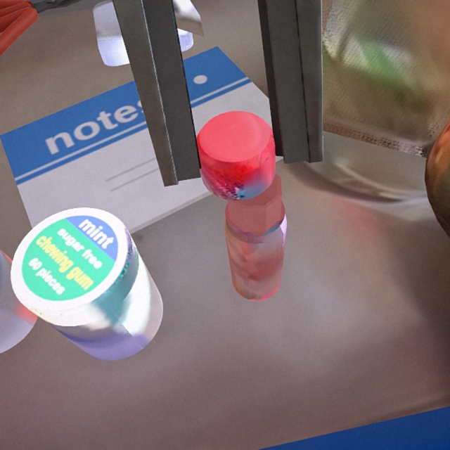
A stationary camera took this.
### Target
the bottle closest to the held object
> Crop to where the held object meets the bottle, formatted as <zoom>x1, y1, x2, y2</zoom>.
<zoom>140, 90, 300, 250</zoom>
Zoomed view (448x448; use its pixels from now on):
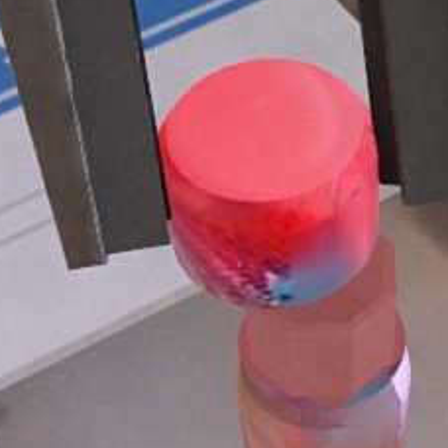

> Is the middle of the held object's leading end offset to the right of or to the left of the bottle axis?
Left

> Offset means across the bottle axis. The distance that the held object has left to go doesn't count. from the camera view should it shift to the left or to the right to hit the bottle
to the right

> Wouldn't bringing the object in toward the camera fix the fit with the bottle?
Yes

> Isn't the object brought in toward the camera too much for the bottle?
No
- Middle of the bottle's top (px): (319, 269)
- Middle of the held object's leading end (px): (274, 227)
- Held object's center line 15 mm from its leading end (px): (266, 151)
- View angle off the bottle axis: 38°
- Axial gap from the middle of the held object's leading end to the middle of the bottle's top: 9 mm
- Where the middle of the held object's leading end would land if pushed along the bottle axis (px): (277, 266)
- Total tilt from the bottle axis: 1°
